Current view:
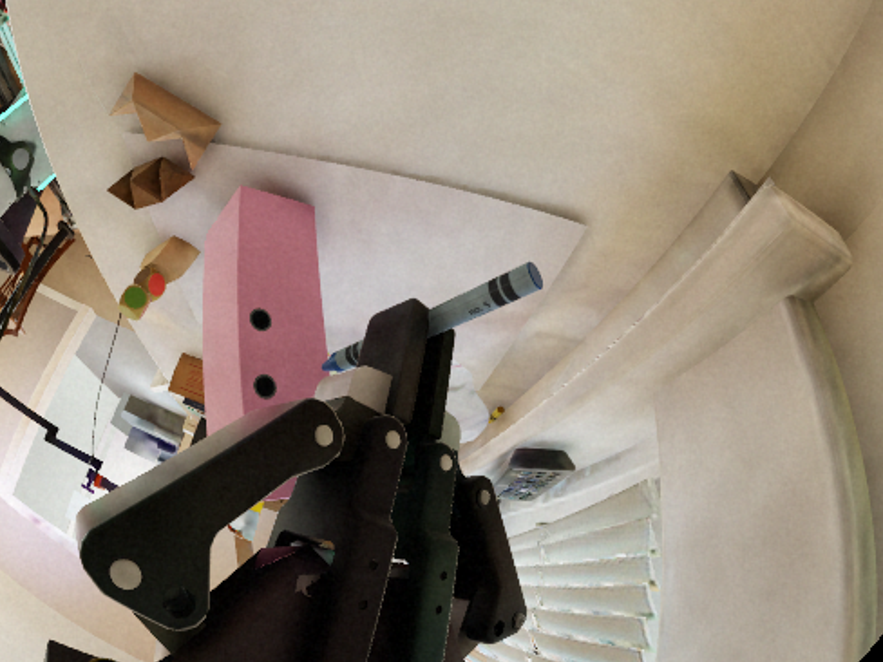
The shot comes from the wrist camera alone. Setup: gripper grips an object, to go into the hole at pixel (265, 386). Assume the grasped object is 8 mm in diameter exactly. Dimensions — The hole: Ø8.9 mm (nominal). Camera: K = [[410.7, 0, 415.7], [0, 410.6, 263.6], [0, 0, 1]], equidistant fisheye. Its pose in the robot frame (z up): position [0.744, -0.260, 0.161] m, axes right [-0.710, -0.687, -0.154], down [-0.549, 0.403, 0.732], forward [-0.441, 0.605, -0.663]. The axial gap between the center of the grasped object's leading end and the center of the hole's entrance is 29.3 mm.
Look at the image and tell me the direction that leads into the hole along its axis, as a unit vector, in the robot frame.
[0.00, 1.00, 0.00]

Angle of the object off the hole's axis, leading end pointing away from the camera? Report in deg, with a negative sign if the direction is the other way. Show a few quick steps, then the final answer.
Leading end at (323, 368)
50 mm back along its center line: (418, 328)
If it were straight, that would be at (410, 331)
The difference has a component of 9.0 px farther from the camera
At about 2.17 px/mm, that's 9.0 / 2.17 = 4.1 mm
Its tail end leans asin(4.1 / 50) = 5° that way, so its leading end points closer to the camera
So: -5

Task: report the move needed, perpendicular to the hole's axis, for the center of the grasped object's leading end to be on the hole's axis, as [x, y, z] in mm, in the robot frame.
[9.9, 0.0, 7.4]

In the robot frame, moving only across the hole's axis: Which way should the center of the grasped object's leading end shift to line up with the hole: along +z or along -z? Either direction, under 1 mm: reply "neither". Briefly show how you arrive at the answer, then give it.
Move down in the image ≈ -2.1 mm, along [-0.73, 0.00, 0.69]
Move farther from the camera ≈ -12.1 mm, along [-0.69, 0.00, -0.73]
z: -2.1 × 0.69 + -12.1 × -0.73 = 7.4 mm
So: +z

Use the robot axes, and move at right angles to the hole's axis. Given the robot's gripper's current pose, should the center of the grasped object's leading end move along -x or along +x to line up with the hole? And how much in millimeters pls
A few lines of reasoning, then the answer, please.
Move down in the image ≈ -2.1 mm, along [-0.73, 0.00, 0.69]
Move farther from the camera ≈ -12.1 mm, along [-0.69, 0.00, -0.73]
x: -2.1 × -0.73 + -12.1 × -0.69 = 9.9 mm
So: +x, 9.9 mm

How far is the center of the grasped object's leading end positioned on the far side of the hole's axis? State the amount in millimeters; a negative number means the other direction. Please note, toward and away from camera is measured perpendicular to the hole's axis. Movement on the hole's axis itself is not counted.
+12.1

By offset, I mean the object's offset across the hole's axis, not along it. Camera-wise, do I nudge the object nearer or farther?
nearer
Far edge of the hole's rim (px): (273, 383)
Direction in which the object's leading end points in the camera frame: [-0.74, 0.41, 0.54]
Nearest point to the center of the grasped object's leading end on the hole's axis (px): (296, 373)
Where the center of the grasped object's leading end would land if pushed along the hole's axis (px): (289, 382)
